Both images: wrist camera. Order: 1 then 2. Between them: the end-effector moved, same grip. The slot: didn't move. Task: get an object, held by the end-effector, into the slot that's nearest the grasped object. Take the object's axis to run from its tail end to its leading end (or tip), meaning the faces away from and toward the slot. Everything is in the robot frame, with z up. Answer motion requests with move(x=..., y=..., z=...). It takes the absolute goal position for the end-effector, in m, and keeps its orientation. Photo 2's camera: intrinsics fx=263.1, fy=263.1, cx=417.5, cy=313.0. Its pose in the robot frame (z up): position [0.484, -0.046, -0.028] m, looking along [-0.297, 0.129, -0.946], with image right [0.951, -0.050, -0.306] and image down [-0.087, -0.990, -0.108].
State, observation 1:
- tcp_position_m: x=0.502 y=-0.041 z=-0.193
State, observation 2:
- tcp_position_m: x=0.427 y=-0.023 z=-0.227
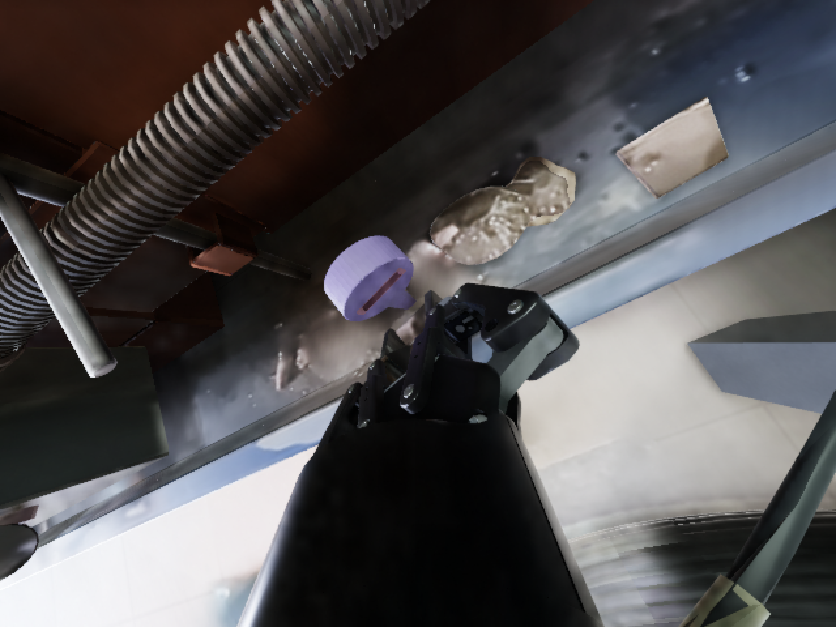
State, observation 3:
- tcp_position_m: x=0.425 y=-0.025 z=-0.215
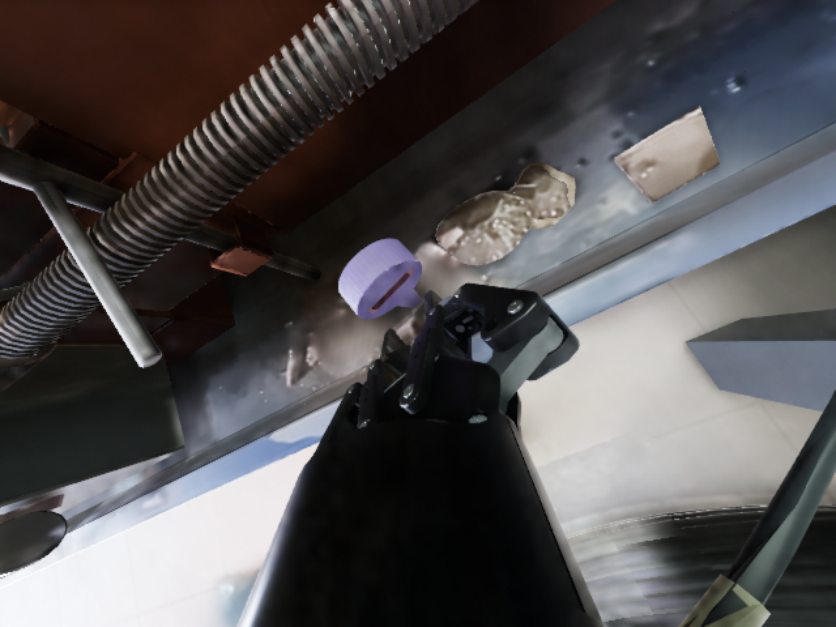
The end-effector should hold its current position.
move(x=0.425, y=-0.025, z=-0.215)
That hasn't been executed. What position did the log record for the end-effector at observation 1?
x=0.502 y=-0.041 z=-0.193
